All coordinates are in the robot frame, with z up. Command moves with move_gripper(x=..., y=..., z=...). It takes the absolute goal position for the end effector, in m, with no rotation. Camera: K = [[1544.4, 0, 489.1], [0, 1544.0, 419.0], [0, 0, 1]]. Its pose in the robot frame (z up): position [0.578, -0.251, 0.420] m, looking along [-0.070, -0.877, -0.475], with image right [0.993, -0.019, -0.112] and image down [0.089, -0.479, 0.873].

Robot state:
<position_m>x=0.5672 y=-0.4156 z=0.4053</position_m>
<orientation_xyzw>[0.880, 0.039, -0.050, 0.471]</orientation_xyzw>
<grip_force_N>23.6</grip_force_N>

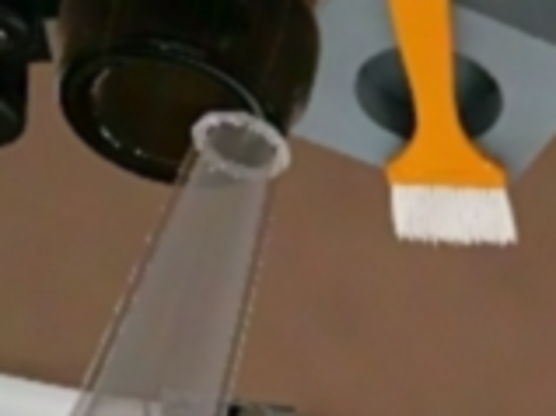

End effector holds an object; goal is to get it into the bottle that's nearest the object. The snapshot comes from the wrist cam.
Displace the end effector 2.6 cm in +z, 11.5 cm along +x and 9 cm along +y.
move_gripper(x=0.6822, y=-0.3256, z=0.4313)
